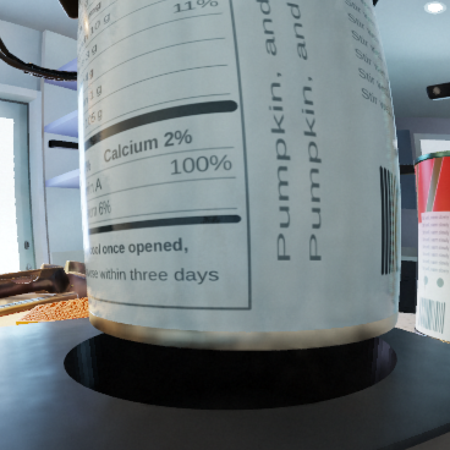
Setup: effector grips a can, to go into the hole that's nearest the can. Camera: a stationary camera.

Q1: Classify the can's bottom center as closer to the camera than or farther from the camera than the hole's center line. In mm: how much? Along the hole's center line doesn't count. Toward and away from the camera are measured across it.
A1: 7.7 mm farther

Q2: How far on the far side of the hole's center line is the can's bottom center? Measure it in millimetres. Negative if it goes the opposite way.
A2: +7.7

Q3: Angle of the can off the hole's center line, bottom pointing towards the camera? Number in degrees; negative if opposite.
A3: -1

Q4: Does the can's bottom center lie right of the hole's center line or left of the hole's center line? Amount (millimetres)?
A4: 3.3 mm right

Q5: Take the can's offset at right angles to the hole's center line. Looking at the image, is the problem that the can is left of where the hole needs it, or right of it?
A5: It's right of it.

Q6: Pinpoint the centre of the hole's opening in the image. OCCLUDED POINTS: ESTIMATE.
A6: (230, 342)

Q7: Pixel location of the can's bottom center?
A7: (243, 307)

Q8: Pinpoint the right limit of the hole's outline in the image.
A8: (384, 341)

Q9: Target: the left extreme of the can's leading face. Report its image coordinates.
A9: (99, 310)

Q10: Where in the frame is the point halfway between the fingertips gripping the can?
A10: (227, 1)

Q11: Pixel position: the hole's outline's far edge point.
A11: (231, 314)

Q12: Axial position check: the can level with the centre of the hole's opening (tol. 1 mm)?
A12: no

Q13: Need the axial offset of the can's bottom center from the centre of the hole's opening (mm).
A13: 6.7

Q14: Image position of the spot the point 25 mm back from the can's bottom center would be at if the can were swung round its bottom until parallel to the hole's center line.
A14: (239, 204)

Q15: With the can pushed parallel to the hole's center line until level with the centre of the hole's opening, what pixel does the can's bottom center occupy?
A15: (243, 334)

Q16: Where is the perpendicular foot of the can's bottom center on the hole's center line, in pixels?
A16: (229, 313)
